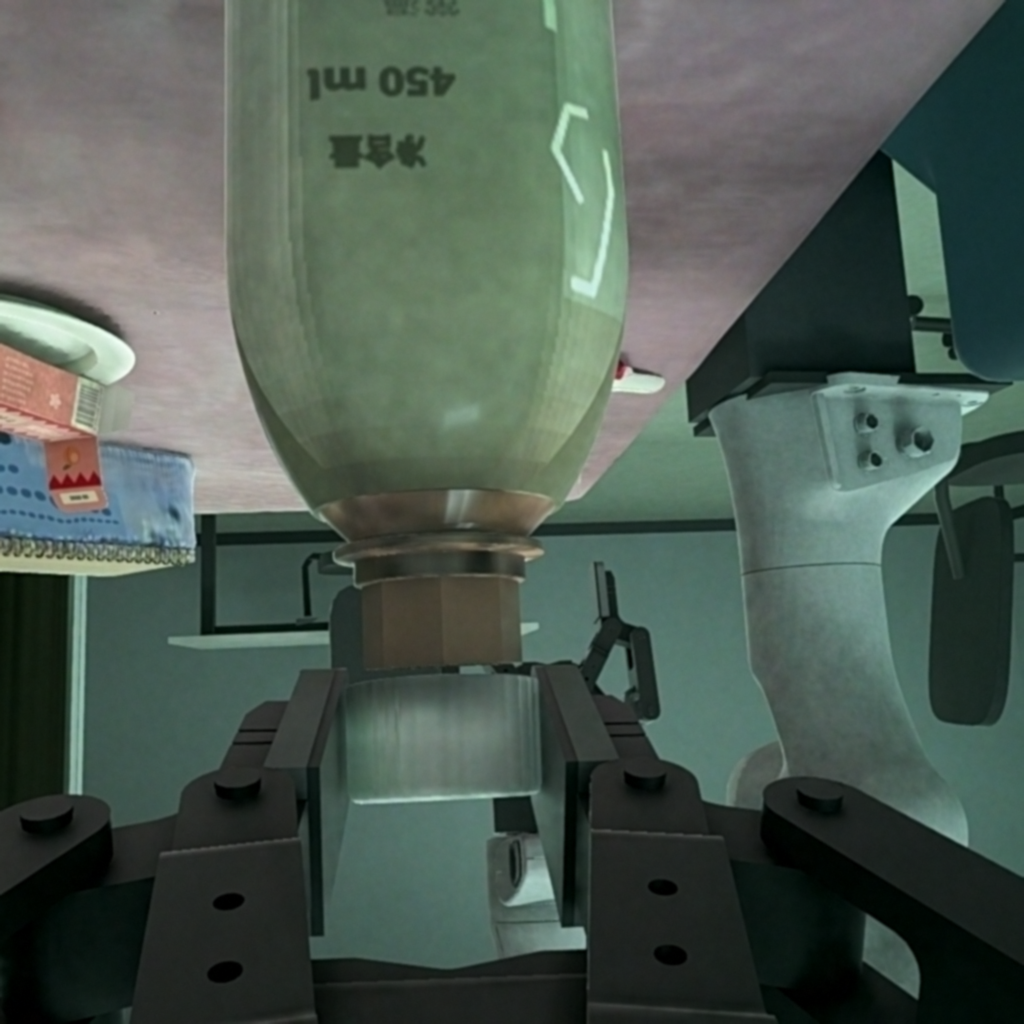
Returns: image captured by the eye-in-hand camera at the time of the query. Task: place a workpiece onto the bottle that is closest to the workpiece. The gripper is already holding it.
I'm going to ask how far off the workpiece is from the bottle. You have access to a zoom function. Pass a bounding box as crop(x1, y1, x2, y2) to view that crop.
crop(260, 610, 570, 920)
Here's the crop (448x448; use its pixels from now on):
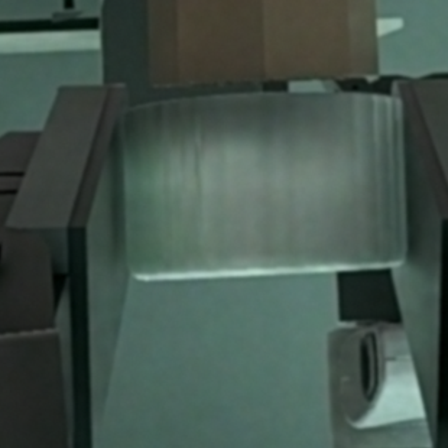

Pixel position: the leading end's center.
[264, 107]

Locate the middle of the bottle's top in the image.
[265, 81]

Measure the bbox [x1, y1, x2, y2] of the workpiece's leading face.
[124, 91, 403, 122]

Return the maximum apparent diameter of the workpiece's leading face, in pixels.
279

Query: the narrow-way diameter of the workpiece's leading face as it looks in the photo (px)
29

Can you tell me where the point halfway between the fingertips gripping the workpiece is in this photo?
[261, 193]

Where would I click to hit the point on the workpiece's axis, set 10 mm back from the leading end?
[267, 207]

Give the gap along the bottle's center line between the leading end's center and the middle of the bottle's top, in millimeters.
2.7

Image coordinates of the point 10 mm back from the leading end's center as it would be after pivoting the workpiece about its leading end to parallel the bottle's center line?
[267, 207]

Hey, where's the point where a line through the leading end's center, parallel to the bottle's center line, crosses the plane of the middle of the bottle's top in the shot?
[263, 81]

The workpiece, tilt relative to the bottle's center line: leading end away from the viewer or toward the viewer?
away

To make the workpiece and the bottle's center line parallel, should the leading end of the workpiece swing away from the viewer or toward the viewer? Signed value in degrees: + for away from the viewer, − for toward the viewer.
-6
